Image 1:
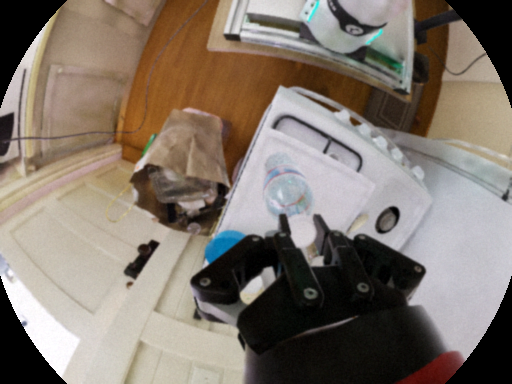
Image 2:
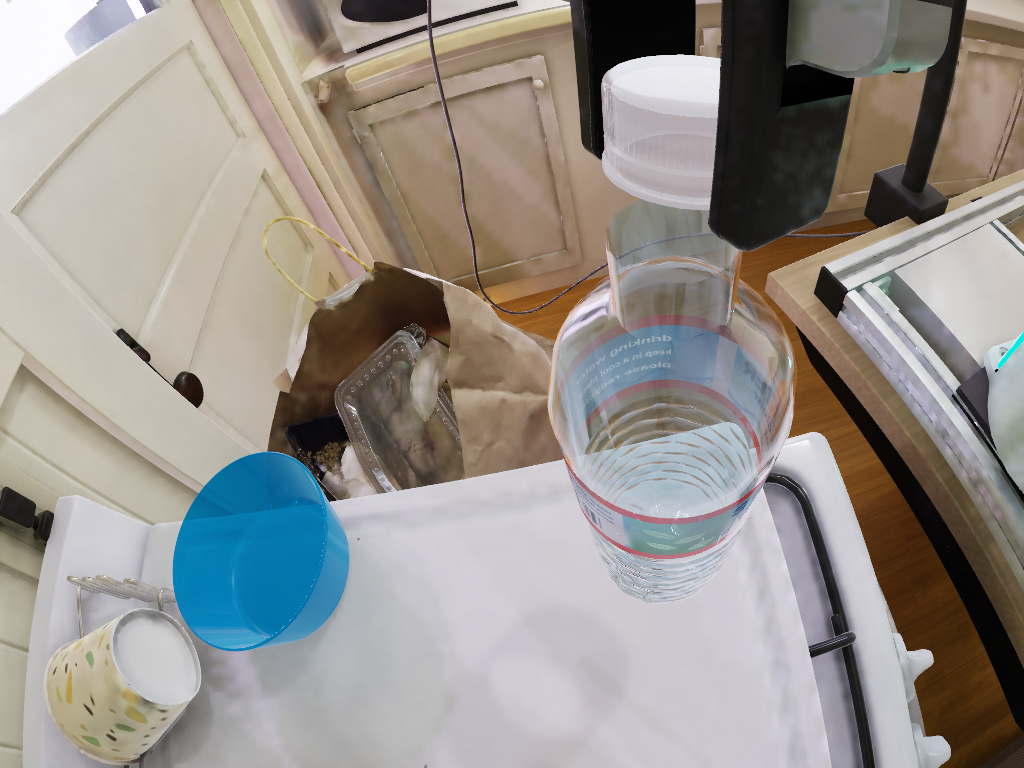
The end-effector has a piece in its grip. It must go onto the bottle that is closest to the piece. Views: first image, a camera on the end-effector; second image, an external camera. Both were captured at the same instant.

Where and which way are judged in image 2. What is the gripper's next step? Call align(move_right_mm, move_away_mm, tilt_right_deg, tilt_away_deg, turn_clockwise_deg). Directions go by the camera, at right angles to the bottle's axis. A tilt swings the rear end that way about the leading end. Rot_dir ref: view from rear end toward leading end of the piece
align(-3.0, -1.8, -3, -5, 0)
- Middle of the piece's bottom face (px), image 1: [299, 227]
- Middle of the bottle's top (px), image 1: [295, 222]
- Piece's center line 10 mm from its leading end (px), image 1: [300, 232]
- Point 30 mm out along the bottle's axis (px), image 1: [300, 241]
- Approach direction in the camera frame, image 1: [0.03, -0.40, 0.92]
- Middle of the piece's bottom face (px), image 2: [690, 163]
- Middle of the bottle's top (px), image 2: [673, 234]
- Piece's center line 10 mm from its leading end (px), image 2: [692, 106]
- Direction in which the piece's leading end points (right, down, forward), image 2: [0.16, 0.61, 0.77]
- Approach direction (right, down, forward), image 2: [0.24, 0.55, 0.80]
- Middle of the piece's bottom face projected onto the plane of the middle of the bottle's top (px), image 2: [690, 228]
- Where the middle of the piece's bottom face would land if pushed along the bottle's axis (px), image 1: [296, 219]
